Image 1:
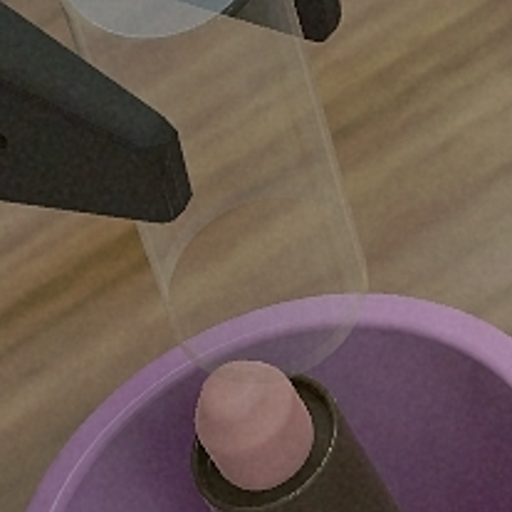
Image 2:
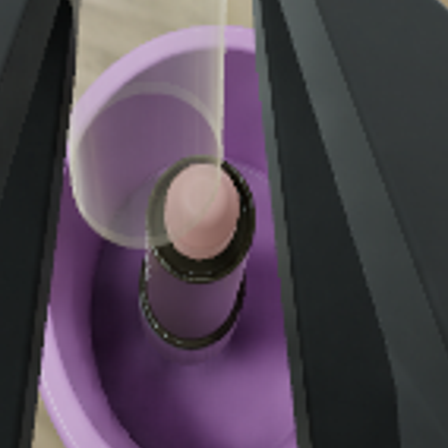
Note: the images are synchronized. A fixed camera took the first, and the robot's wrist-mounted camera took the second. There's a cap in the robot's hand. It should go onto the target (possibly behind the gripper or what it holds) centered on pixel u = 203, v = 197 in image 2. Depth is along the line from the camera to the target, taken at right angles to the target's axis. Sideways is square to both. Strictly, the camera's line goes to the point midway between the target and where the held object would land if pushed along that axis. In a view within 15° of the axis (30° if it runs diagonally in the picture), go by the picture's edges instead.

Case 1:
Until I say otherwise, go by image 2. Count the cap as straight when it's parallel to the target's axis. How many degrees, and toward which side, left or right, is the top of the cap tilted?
2 degrees, left

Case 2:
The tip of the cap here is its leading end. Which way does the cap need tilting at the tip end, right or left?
Left

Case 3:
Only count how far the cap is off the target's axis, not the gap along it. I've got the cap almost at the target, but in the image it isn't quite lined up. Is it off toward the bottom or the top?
top

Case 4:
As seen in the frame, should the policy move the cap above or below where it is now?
Below

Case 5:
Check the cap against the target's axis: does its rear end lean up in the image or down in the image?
Up

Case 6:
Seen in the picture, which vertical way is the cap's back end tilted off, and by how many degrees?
Up, 13°

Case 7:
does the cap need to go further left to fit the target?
no

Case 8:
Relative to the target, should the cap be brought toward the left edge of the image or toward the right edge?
It should be brought toward the right edge.
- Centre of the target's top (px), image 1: (229, 386)
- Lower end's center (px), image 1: (267, 289)
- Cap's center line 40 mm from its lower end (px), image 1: (195, 70)
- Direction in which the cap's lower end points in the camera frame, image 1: [0.09, 0.45, 0.89]
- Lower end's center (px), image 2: (147, 165)
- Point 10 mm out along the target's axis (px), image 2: (207, 175)
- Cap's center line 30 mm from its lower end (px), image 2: (145, 27)
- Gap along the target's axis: 7 mm
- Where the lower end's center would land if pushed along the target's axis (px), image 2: (146, 179)
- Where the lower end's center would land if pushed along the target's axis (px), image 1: (291, 327)

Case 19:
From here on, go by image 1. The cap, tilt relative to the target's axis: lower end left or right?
Left
